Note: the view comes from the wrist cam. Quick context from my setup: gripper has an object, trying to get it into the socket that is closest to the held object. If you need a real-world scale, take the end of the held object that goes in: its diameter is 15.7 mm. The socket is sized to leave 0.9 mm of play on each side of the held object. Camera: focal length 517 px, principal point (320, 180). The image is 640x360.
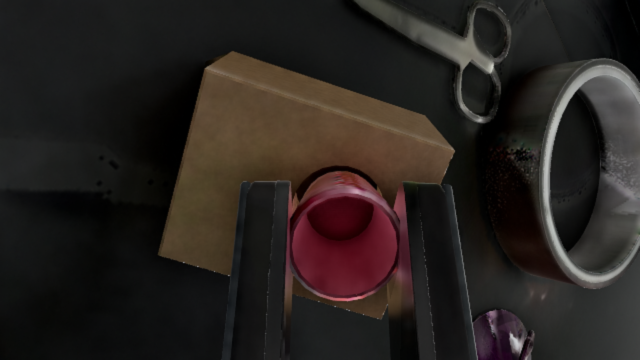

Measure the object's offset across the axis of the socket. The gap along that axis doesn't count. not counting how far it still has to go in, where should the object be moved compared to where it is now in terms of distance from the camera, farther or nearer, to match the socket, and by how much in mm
farther, 2.8 mm

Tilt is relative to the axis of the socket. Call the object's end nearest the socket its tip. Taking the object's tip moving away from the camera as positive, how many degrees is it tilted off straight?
6°

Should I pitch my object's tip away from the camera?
No.

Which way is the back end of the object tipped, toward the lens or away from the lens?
Toward the lens
